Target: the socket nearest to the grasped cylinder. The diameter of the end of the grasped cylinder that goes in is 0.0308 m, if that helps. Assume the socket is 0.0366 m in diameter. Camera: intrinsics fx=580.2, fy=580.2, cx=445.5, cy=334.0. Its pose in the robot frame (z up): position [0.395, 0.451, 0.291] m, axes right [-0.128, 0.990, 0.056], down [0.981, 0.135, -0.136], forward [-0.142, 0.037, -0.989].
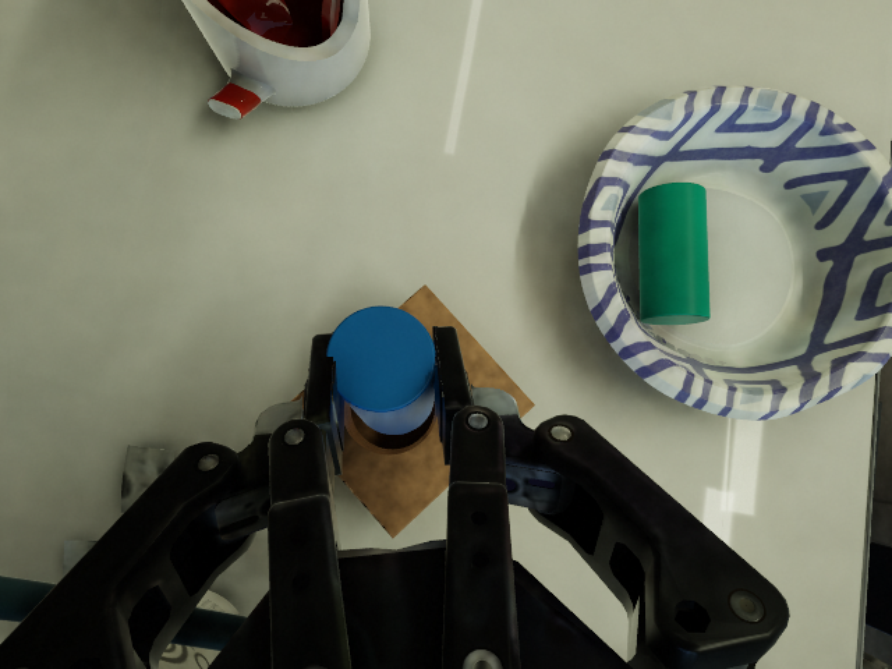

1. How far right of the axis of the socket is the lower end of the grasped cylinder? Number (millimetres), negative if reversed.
+1.6
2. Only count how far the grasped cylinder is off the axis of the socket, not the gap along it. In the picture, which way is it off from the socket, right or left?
right
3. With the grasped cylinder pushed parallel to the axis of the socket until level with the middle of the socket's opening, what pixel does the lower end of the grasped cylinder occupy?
(394, 394)
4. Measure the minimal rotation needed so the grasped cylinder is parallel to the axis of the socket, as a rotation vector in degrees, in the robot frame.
[-2, 9, 0]
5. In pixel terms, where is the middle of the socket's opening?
(389, 405)
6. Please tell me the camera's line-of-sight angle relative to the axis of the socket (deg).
2.5 degrees
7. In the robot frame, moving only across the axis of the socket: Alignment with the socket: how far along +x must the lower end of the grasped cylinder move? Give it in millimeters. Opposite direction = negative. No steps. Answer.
+4.2
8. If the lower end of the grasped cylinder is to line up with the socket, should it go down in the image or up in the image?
Down
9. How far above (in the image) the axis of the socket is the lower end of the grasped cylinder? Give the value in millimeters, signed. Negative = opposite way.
+4.0
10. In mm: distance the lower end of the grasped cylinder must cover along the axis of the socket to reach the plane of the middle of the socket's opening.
Can't tell exactly when looking along the axis: roughly 0 to 22 mm. A look from the side would settle it.
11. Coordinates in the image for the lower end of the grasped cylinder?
(394, 394)
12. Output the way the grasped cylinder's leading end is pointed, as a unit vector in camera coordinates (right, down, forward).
[-0.04, 0.29, 0.96]
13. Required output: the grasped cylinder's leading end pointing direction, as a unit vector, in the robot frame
[0.15, 0.03, -0.99]
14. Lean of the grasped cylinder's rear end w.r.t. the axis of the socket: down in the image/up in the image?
Up
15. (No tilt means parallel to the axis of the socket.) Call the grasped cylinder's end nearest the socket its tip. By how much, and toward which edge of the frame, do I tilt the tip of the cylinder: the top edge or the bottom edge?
8.8° toward the top edge
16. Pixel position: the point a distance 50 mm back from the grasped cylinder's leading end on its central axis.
(386, 362)
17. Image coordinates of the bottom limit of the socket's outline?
(389, 454)
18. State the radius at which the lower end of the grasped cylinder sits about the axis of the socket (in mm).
4.4 mm
